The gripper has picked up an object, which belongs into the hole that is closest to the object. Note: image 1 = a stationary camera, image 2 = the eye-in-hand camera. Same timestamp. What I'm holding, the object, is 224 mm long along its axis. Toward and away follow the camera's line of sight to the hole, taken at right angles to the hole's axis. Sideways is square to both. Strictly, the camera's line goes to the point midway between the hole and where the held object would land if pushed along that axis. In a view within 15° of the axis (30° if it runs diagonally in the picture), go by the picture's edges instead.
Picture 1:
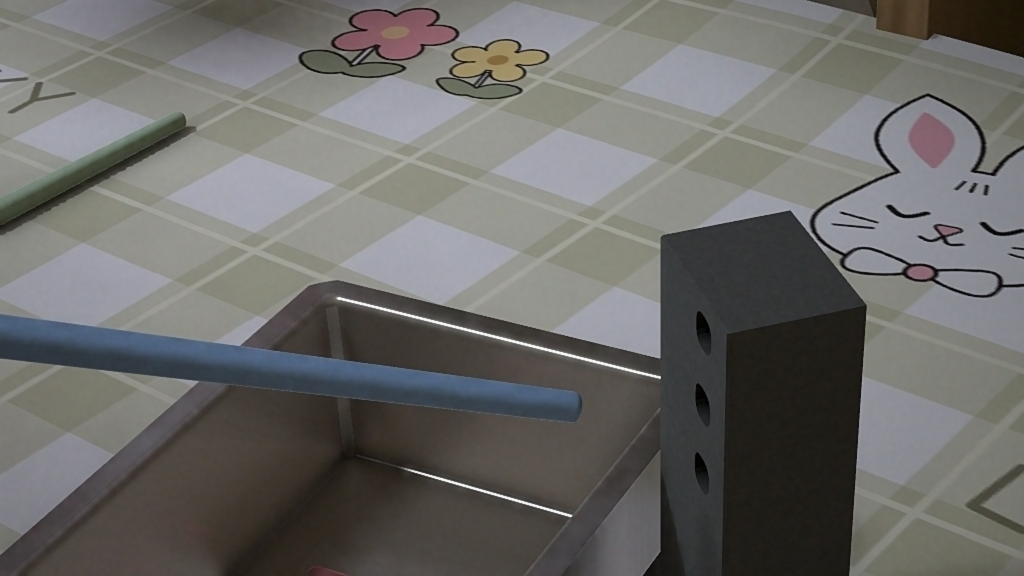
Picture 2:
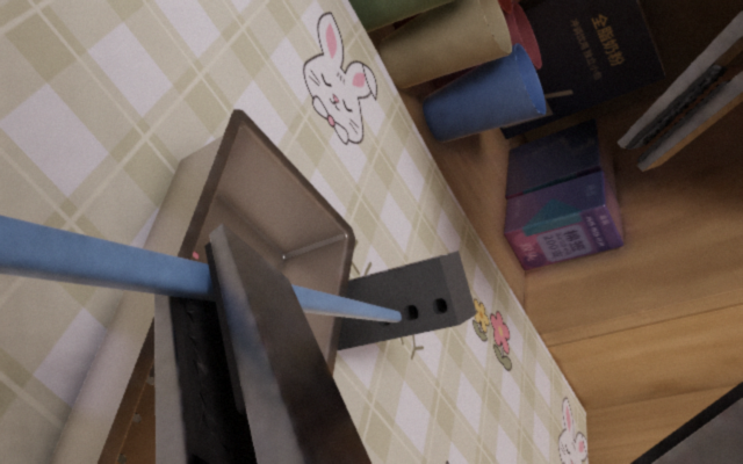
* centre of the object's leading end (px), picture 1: (580, 408)
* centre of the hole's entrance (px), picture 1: (702, 405)
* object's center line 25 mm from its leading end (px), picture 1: (436, 390)
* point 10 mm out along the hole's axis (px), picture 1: (648, 416)
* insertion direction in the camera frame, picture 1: [0.96, -0.19, 0.22]
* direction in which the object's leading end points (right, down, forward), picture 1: [0.98, 0.13, 0.18]
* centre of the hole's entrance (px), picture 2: (411, 312)
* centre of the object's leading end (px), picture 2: (396, 316)
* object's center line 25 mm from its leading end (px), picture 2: (380, 314)
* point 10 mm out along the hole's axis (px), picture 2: (402, 317)
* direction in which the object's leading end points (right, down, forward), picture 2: [0.29, 0.16, 0.94]
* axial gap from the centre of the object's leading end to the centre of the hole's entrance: 21.5 mm
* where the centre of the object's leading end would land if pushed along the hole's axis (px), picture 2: (416, 307)
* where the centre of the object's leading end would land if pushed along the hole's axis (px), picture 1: (698, 383)
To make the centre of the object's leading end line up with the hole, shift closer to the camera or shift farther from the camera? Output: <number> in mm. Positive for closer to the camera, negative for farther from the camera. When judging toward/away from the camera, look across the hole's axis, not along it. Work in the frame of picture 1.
-0.6
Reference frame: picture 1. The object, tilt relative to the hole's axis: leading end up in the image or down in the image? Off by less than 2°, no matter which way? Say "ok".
down
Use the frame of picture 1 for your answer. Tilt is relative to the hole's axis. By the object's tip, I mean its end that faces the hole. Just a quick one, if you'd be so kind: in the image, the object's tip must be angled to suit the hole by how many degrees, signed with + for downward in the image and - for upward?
-19°
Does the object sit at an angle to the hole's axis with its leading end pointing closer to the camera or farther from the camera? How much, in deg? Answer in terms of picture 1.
0°
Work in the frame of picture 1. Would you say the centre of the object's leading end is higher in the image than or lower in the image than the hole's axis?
higher
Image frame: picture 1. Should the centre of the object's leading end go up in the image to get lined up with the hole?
no
